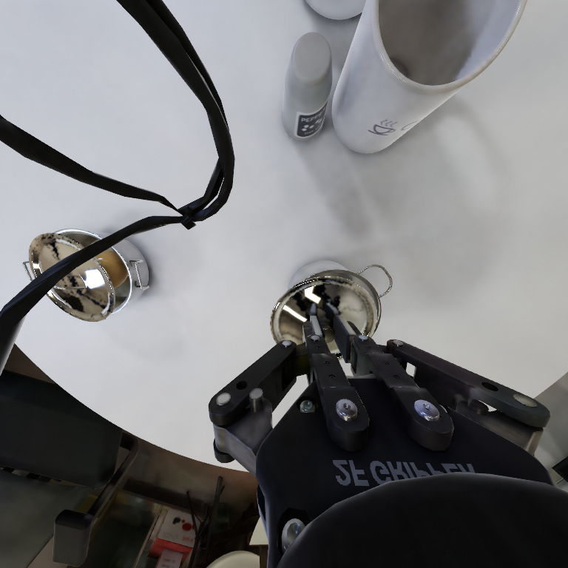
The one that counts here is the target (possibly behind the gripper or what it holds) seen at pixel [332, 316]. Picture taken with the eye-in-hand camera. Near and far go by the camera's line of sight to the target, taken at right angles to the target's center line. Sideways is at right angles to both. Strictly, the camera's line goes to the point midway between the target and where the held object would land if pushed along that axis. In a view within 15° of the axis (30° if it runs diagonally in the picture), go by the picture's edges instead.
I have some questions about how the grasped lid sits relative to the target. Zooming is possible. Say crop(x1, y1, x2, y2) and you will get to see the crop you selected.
crop(220, 230, 430, 440)
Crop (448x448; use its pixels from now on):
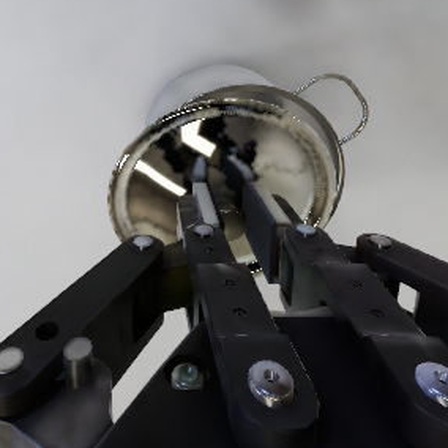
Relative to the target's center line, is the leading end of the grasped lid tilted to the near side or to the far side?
near side
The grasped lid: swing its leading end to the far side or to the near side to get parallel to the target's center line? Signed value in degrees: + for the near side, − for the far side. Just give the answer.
-7.8
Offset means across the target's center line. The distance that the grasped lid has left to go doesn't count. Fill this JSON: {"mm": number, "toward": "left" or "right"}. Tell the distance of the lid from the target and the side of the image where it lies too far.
{"mm": 12, "toward": "left"}
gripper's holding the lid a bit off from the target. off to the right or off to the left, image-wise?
to the left
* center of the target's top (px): (240, 184)
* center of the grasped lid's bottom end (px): (218, 198)
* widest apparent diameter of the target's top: 208 px
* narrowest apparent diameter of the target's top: 183 px
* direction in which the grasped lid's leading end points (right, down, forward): [0.00, -0.42, 0.91]
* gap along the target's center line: 10 mm
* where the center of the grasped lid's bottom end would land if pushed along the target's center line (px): (214, 188)
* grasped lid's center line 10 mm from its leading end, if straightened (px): (223, 210)
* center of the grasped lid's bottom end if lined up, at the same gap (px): (246, 194)
